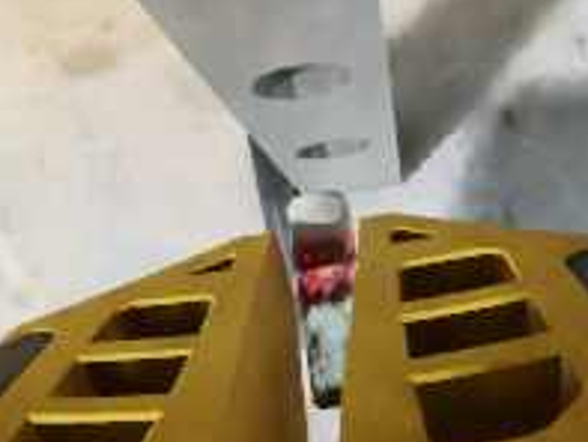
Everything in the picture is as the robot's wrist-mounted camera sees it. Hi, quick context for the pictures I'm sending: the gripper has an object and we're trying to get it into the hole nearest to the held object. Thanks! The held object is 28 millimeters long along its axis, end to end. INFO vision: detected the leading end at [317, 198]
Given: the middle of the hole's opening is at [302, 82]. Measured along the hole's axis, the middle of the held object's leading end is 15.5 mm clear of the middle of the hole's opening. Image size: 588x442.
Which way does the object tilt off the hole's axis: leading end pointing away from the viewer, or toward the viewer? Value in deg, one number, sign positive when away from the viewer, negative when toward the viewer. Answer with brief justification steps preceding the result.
If it were straight, the object would be seen about 80° from end-on
It's seen about 75° from end-on
Its tail end leans 80 - 75 = 5° toward the viewer, so its leading end points away from the viewer
Answer: 5
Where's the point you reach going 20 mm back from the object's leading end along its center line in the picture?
[337, 343]
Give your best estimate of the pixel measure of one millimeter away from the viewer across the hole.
2.4
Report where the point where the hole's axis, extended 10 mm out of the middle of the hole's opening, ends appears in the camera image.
[312, 153]
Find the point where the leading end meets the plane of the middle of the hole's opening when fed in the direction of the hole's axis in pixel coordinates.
[302, 91]
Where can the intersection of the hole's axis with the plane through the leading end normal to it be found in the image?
[317, 193]
